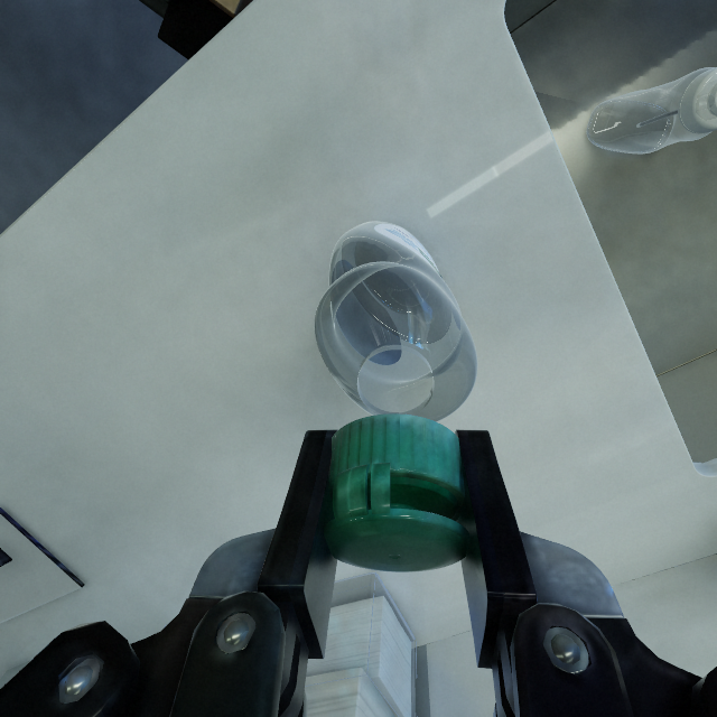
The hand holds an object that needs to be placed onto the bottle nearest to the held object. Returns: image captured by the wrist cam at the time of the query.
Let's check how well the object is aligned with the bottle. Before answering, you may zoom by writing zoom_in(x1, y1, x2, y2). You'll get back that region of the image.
zoom_in(280, 230, 600, 550)
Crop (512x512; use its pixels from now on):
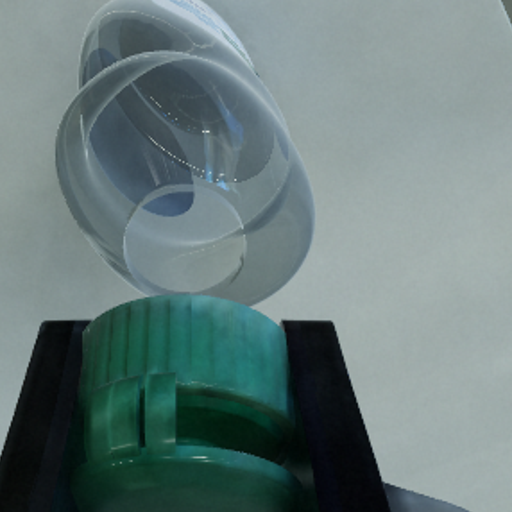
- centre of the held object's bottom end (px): x=183, y=356
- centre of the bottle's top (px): x=184, y=239
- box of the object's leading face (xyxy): [78, 292, 291, 406]
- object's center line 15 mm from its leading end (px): x=183, y=462
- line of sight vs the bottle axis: 25°
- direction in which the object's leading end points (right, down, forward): [0.06, -0.72, 0.69]
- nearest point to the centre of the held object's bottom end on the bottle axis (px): x=181, y=355
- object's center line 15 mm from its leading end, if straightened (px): x=181, y=430
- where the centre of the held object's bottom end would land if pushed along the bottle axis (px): x=185, y=240

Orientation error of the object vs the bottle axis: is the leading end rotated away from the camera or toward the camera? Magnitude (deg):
toward, 24°

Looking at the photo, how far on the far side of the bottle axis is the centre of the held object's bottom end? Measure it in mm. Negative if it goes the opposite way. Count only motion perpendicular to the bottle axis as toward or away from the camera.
0.1

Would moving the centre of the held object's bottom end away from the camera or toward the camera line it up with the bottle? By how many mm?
toward, 0.1 mm
